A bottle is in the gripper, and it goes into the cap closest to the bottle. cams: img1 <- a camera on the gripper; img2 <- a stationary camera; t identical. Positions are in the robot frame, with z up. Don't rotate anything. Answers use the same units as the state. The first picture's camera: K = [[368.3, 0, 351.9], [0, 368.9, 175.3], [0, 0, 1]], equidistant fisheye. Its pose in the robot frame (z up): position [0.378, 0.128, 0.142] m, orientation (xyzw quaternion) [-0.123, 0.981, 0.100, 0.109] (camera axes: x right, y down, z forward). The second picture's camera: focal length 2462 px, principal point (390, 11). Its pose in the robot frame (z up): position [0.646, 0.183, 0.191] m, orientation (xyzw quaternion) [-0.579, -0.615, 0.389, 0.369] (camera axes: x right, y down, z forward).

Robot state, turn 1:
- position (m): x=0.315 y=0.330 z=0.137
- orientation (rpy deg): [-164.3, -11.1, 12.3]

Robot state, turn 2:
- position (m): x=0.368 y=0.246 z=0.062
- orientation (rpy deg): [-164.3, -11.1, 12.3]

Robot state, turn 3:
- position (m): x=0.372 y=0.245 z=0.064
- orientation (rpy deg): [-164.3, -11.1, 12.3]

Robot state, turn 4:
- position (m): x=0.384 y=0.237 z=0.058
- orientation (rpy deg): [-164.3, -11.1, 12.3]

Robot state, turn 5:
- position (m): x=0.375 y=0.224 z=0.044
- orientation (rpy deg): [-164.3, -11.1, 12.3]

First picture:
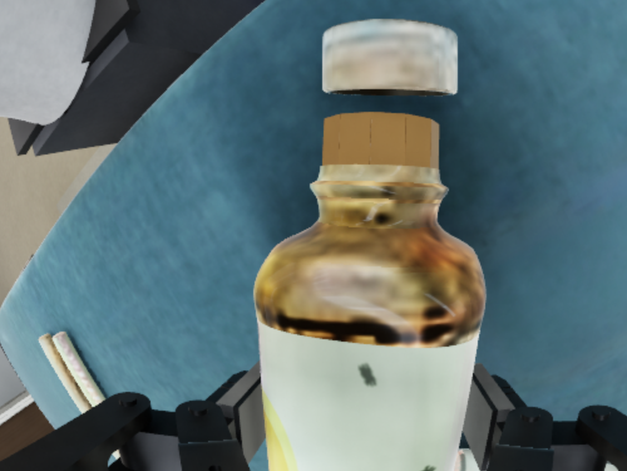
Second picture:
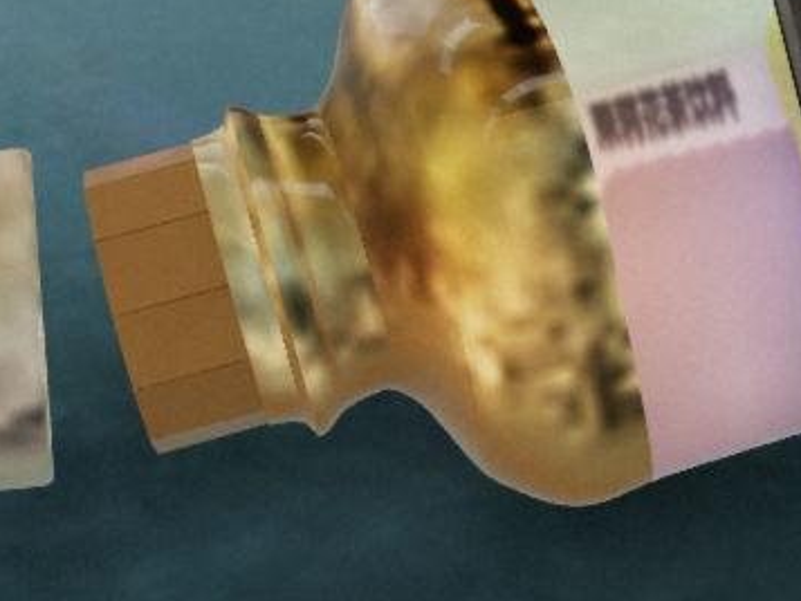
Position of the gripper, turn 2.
x=0.368 y=0.246 z=0.062

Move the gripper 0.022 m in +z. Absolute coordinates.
x=0.375 y=0.224 z=0.066

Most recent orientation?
[-164.3, -11.1, 12.3]
